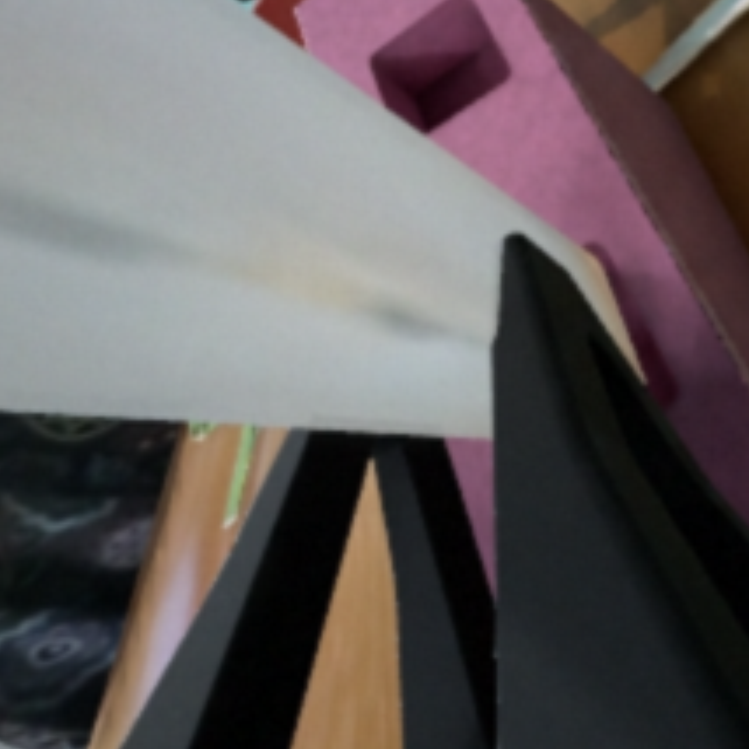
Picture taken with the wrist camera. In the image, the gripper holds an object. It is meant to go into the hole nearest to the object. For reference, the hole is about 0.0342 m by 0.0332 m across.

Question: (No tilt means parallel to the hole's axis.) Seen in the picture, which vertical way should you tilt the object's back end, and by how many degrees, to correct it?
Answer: Down, 2.5°
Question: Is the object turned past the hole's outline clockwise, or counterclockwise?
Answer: clockwise
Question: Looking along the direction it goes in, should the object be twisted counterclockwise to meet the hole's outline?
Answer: Yes.
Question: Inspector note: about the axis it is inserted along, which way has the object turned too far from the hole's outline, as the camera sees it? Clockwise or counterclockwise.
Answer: clockwise
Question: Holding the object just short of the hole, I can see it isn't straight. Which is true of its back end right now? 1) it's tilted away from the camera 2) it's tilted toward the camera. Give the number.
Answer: 1
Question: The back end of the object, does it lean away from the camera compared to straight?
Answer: Yes
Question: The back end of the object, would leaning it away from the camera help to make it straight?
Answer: No
